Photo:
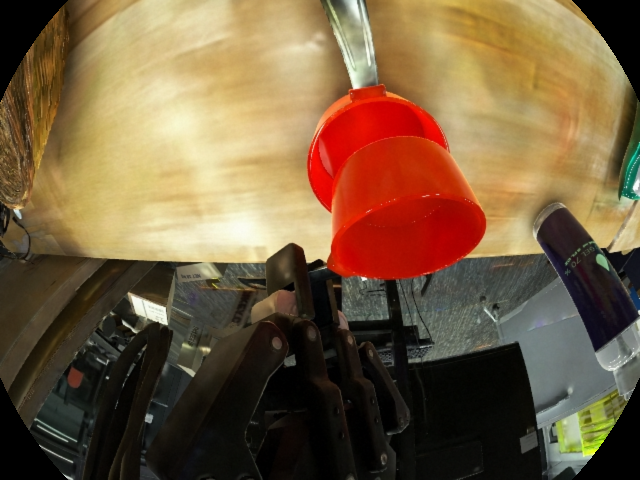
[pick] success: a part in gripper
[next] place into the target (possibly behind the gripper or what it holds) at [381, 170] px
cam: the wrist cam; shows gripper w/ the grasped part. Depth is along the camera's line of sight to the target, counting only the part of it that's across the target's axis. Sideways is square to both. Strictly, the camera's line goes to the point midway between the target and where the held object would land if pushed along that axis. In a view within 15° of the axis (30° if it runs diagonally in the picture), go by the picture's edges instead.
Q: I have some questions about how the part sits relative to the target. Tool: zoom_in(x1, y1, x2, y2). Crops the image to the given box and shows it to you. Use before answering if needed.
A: zoom_in(260, 10, 550, 300)
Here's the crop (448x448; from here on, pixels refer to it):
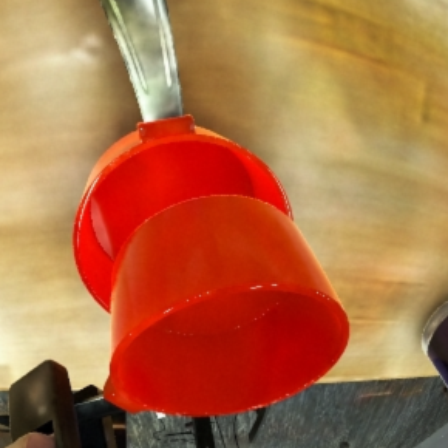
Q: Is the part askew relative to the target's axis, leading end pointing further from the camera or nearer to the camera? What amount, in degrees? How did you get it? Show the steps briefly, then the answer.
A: If it were straight, the part would be seen about 33° from end-on
It's seen about 48° from end-on
Its rear end leans 48 - 33 = 15° further from the camera, so its leading end points nearer to the camera
=> Nearer, 15°
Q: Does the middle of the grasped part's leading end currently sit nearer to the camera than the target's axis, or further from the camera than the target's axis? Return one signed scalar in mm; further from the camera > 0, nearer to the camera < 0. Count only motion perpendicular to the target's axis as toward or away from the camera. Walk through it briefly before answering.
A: Leading end at [210, 274], target at [188, 248]
Gap along the axis ≈ 11.0 mm
Pushed straight in, it lands at [203, 257]
Its miss has a component of 14.3 px further from the camera
Scale that way ≈ 2.73 px/mm
Offset = 14.3 / 2.73 = 5.2 mm
=> 5.2
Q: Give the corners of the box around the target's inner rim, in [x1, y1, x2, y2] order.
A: [80, 141, 288, 331]
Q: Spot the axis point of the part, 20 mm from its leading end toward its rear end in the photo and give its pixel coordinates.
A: [224, 329]
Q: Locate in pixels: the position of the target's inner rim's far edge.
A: [218, 325]
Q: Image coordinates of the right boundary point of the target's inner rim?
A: [286, 212]
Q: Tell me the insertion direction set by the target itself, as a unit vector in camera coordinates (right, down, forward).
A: [0.05, -0.68, 0.73]
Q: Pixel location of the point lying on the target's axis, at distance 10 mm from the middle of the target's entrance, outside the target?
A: [193, 263]
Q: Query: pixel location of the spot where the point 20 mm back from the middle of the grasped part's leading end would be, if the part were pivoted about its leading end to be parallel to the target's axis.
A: [226, 314]
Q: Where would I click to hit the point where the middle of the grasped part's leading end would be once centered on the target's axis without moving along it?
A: [194, 264]
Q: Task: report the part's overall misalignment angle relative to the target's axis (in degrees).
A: 15°
